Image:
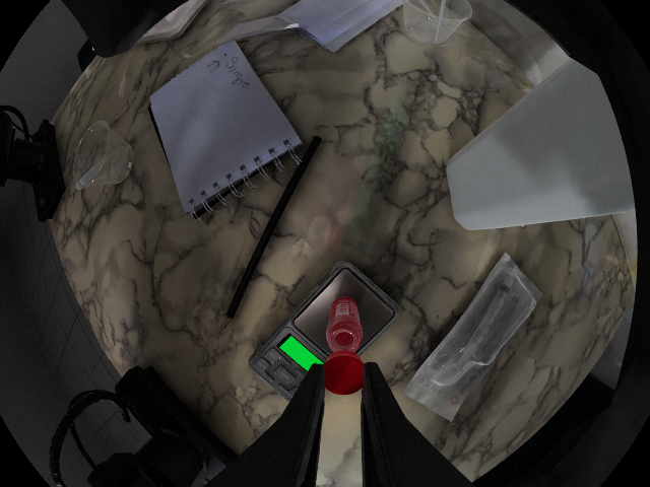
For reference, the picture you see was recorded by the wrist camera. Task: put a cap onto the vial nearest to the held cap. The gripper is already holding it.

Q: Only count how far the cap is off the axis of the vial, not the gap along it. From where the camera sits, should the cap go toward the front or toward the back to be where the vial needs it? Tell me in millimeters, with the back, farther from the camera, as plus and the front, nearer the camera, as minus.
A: -5.0 mm
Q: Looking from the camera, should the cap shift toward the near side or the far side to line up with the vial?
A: Near side
